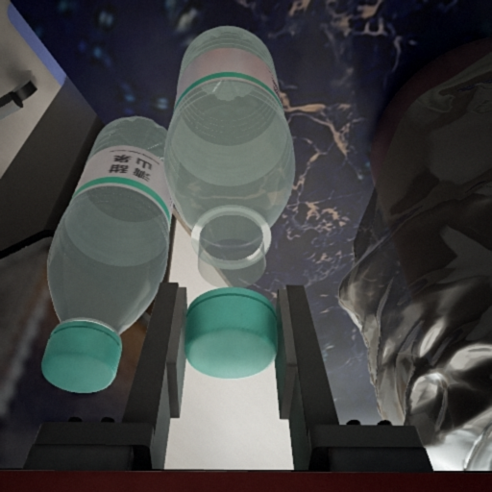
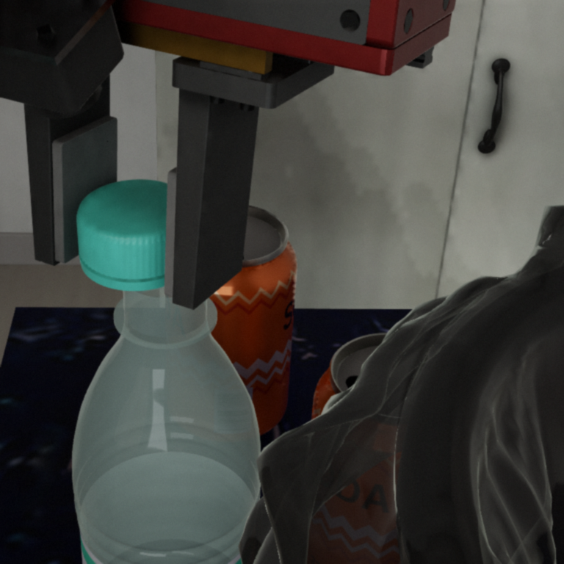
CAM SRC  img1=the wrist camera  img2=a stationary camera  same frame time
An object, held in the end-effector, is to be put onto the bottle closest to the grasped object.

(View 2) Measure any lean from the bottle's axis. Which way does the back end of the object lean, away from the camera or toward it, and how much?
Toward the camera, 2 degrees.
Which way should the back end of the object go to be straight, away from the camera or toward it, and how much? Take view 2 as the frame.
Away from the camera, 2 degrees.
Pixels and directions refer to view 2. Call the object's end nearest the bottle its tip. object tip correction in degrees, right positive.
-2
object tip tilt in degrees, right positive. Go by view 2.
2
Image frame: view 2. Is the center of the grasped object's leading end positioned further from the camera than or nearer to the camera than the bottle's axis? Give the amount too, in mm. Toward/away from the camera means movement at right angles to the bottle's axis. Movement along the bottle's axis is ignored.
Nearer, 11.5 mm
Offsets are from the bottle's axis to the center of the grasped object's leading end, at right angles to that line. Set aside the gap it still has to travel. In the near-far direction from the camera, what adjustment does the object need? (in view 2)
Move it farther from the camera.
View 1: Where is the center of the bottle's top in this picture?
(231, 240)
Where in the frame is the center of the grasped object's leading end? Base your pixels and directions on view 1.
(231, 317)
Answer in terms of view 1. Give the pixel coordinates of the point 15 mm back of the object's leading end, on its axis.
(231, 351)
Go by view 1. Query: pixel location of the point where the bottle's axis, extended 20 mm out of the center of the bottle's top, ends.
(232, 275)
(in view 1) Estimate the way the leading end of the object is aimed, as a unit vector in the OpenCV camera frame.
[-0.02, -0.68, 0.74]
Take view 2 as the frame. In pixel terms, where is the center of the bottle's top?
(165, 312)
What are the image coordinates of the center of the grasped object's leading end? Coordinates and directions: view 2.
(139, 256)
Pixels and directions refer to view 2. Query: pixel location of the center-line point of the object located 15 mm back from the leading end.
(135, 211)
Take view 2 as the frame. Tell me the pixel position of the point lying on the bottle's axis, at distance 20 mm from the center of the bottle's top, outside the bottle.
(164, 258)
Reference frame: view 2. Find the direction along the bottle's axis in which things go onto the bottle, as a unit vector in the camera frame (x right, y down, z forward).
[-0.05, 0.83, 0.56]
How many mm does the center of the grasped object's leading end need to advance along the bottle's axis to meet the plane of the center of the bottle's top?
28.2 mm
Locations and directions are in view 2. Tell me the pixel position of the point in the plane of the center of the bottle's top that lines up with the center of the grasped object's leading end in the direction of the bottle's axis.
(141, 335)
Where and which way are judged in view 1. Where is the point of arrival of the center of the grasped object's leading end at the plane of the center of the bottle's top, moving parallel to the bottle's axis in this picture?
(230, 266)
